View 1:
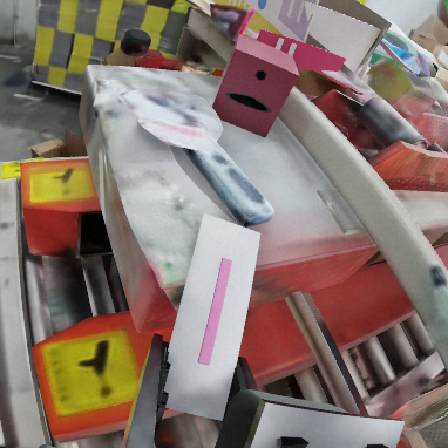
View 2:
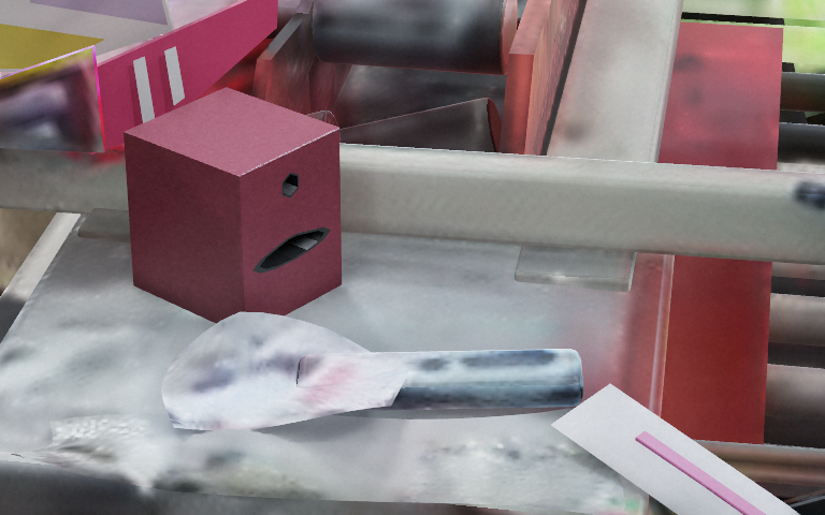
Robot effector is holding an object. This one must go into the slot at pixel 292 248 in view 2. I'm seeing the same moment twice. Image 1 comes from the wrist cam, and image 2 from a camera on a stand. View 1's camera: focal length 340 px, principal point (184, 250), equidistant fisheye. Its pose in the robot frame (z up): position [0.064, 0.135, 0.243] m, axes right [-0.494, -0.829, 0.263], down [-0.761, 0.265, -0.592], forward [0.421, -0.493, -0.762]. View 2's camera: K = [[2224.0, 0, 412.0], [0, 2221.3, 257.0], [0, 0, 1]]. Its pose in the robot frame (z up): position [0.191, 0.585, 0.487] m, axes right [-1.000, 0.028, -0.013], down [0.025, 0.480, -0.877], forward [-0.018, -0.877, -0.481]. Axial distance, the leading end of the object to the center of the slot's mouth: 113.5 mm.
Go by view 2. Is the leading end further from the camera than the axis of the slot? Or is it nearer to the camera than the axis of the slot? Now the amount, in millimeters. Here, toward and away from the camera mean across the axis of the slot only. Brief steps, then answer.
View 2: leading end at (580, 403), slot at (292, 248)
View 1: leading end at (232, 223), slot at (248, 101)
Let g be the gap along the axis, d the offset away from view 2's camera, and s the offset downward in view 2
s ≈ 10.6 mm
In view 2 it looks 96.1 mm out along the axis: 0.79 g + 0.61 d - 0.01 s = 96.1
In view 1 it looks -2.9 mm across the axis (right is positive): 0.57 d - 0.82 s = -2.9
Solving: g = 113.9 mm, d = 10.2 mm
=> 10.2 mm further
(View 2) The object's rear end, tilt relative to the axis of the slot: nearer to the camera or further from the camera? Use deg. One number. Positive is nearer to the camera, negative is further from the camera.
-9
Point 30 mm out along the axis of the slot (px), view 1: (247, 119)
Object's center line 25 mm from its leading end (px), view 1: (223, 269)
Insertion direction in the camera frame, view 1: [0.18, -0.75, 0.64]
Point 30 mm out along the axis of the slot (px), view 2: (362, 276)
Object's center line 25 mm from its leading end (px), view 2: (647, 450)
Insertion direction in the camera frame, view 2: [-0.77, -0.30, 0.57]
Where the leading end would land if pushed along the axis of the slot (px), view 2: (297, 286)
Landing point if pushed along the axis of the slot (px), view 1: (243, 118)
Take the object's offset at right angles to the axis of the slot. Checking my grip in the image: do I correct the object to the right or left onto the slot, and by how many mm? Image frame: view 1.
Right, 2.8 mm
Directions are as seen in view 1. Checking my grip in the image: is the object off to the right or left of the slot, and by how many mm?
Left, 2.8 mm
